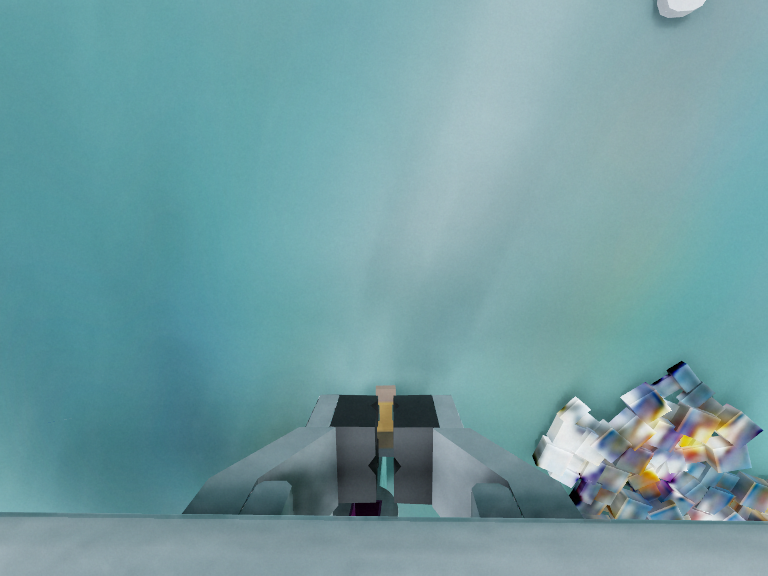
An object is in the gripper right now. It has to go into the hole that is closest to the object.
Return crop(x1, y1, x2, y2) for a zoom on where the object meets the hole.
crop(290, 356, 510, 576)
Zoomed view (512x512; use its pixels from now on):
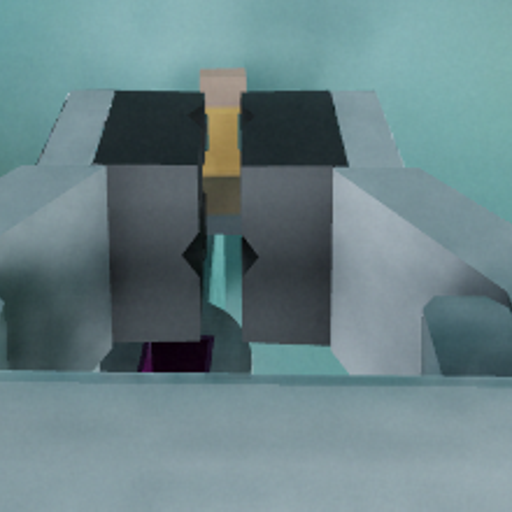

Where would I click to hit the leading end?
(224, 221)

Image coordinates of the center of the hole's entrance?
(175, 359)

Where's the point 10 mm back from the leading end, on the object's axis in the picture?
(223, 138)

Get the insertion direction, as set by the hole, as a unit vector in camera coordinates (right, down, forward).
[0.01, 0.97, 0.25]

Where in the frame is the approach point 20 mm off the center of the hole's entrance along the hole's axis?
(170, 198)

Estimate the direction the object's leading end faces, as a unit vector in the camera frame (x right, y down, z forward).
[0.01, 0.99, 0.17]

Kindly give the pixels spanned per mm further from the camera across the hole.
8.4

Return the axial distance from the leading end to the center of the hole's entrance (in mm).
11

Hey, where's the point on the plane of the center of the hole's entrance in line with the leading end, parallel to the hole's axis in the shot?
(225, 306)

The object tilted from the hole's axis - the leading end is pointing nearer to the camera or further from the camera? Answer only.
nearer

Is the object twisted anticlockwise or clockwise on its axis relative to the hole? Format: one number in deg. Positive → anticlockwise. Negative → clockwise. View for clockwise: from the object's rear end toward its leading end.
+6

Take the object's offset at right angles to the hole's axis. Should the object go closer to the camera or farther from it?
Closer

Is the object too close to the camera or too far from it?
Too far

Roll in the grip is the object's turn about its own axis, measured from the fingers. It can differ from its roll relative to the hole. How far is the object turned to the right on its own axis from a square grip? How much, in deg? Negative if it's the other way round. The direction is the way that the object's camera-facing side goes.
+2

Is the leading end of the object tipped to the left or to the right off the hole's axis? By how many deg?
0°
